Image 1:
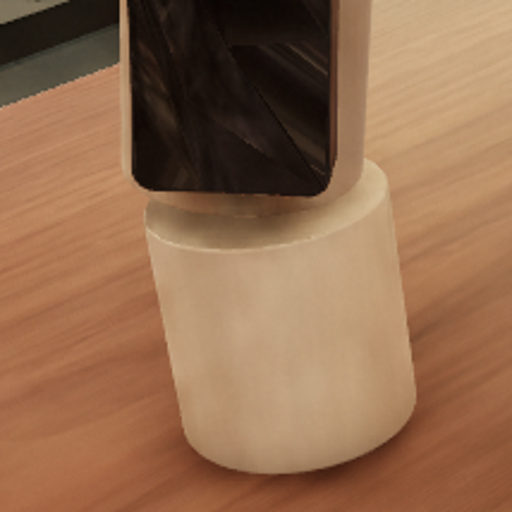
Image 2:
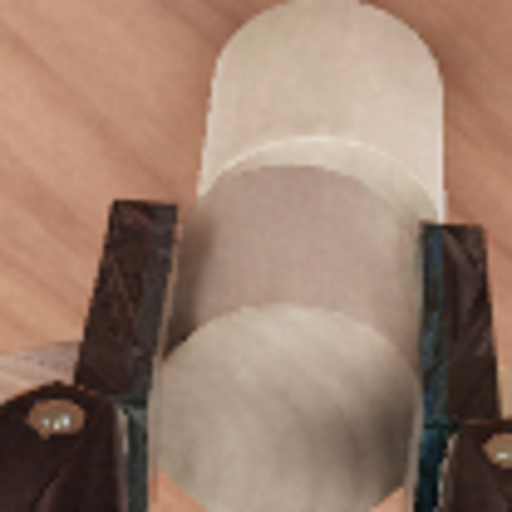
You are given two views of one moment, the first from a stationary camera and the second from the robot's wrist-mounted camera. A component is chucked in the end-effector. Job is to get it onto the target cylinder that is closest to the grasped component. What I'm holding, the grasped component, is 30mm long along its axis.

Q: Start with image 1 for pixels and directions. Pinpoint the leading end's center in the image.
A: (242, 165)
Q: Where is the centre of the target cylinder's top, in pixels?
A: (265, 194)
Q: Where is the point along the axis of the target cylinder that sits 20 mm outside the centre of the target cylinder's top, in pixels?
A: (239, 32)
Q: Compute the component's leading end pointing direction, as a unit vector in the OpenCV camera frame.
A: [-0.03, 0.92, 0.39]
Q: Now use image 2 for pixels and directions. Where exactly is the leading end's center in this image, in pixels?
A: (292, 271)
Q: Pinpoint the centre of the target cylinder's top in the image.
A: (319, 239)
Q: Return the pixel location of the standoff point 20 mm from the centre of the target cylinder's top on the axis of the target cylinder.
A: (312, 359)
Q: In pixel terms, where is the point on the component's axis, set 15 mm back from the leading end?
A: (288, 343)
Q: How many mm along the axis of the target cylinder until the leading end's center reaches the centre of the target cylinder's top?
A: 2.8 mm
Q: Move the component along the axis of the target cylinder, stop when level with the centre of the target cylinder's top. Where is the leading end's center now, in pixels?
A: (293, 255)
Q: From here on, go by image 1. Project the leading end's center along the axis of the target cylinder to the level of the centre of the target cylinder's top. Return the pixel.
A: (246, 186)
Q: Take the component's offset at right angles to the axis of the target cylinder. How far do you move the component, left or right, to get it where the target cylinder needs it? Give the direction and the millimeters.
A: 2.0 mm right
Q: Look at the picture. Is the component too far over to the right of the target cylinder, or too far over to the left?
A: left
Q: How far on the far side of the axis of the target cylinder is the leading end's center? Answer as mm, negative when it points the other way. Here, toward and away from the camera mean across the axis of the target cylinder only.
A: 3.3
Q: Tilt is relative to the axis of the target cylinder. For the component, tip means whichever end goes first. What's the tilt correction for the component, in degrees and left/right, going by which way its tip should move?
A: 9° right
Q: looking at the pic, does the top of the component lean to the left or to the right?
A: right
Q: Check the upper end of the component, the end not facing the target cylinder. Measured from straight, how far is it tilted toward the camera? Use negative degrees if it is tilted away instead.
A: 2°
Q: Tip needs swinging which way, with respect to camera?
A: Toward the camera.
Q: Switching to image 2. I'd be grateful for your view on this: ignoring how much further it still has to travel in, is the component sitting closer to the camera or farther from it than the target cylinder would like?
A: farther
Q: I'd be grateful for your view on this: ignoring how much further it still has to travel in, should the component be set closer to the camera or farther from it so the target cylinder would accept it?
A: closer
